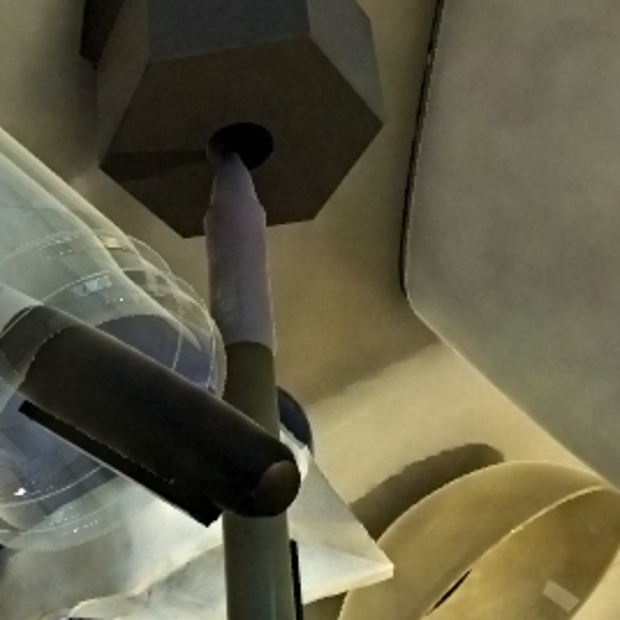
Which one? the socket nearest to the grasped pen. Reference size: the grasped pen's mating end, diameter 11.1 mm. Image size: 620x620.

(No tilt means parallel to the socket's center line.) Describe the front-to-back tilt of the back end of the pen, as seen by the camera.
Leaning toward the camera
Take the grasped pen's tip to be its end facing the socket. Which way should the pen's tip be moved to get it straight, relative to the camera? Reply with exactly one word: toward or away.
toward
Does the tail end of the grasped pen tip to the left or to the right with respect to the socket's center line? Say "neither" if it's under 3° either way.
neither
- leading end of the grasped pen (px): [230, 156]
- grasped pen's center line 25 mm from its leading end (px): [237, 256]
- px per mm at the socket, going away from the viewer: 3.9
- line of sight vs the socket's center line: 46°
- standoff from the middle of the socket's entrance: 1.8 mm
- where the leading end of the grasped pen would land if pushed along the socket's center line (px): [229, 148]
